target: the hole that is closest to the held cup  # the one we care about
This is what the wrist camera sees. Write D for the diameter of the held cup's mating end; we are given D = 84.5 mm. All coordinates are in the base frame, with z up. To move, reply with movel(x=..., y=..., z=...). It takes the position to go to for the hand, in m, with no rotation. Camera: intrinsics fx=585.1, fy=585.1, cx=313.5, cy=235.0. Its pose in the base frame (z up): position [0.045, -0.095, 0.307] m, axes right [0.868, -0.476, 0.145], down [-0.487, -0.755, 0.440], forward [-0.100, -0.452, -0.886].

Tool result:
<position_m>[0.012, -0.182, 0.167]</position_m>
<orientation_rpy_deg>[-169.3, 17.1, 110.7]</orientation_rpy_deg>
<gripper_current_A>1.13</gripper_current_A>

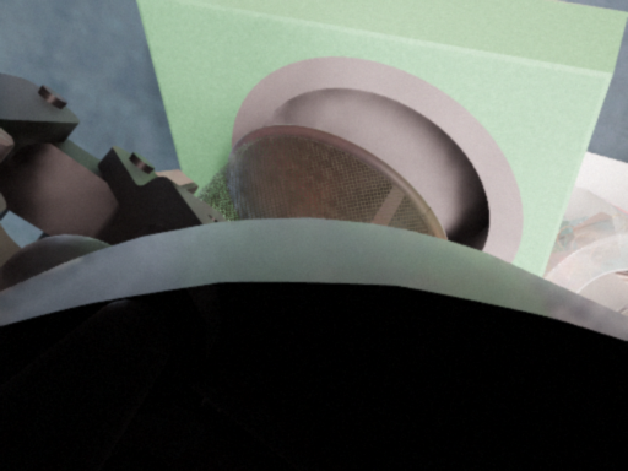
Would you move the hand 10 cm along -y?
movel(x=0.012, y=-0.282, z=0.167)
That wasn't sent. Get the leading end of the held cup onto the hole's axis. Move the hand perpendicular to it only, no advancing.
movel(x=0.016, y=-0.183, z=0.170)
